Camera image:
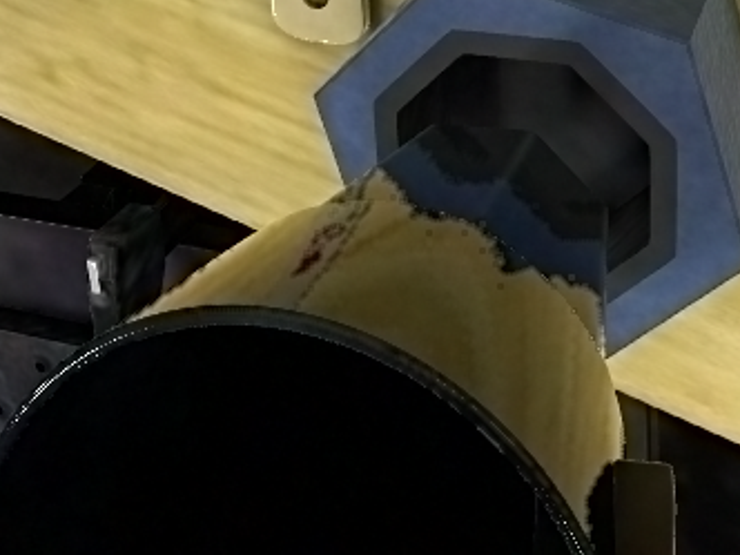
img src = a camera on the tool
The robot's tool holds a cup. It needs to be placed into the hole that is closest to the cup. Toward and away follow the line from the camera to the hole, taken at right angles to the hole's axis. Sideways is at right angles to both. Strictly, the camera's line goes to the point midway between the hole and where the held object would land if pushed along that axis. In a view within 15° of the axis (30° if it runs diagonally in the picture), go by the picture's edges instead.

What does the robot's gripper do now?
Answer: Tilt the cup's tail end 15.4° away from the viewer, pivoting on its leading end. Then push it straight in.
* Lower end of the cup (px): [482, 246]
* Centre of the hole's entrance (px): [519, 176]
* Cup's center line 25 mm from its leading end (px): [459, 290]
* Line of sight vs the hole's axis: 34.1°
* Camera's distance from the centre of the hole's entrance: 29.6 cm
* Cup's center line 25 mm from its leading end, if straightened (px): [443, 316]
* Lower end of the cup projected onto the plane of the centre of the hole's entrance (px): [521, 176]
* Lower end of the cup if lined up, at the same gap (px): [480, 246]
